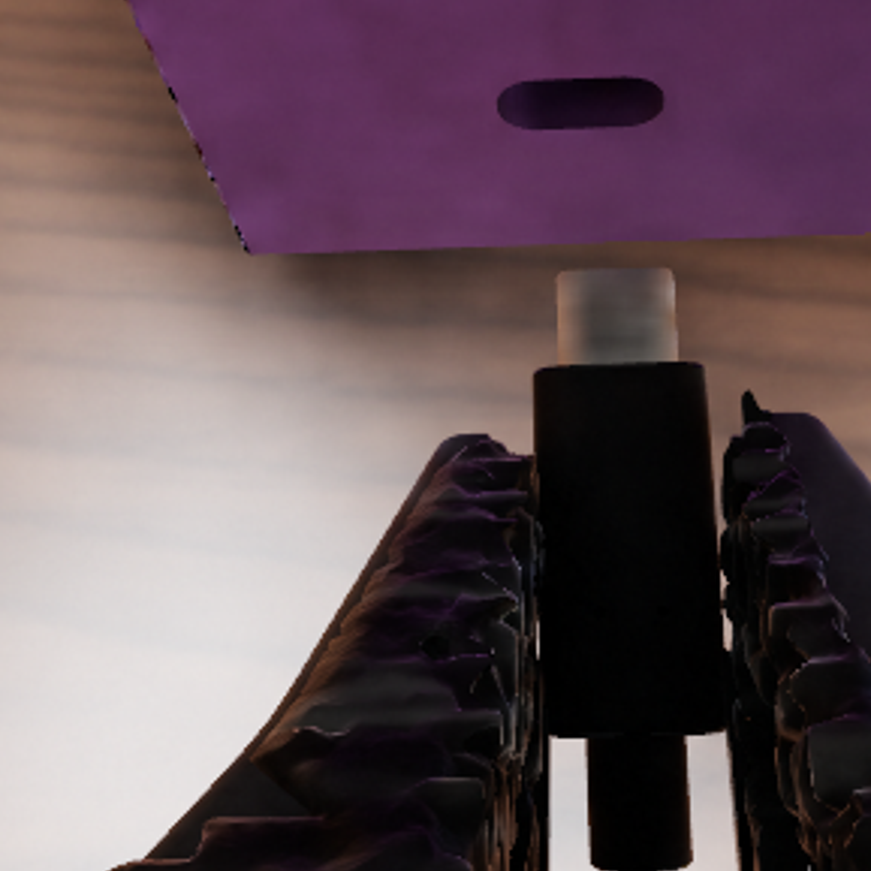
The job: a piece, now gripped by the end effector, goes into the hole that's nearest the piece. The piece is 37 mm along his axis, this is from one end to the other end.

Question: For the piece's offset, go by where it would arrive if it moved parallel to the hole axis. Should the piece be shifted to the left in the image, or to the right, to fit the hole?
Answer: It should be shifted to the left.
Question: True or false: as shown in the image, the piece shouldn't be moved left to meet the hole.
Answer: False
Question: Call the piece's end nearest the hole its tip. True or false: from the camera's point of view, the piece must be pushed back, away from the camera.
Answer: True
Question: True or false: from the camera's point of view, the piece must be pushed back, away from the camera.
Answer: True
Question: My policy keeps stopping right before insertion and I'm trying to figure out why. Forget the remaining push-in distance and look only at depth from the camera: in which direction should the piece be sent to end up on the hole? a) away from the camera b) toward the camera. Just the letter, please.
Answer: a
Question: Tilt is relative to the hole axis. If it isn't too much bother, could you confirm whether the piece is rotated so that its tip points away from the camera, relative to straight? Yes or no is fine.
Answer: No
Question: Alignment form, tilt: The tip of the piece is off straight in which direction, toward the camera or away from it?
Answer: The tip is off straight by 15° toward the camera.
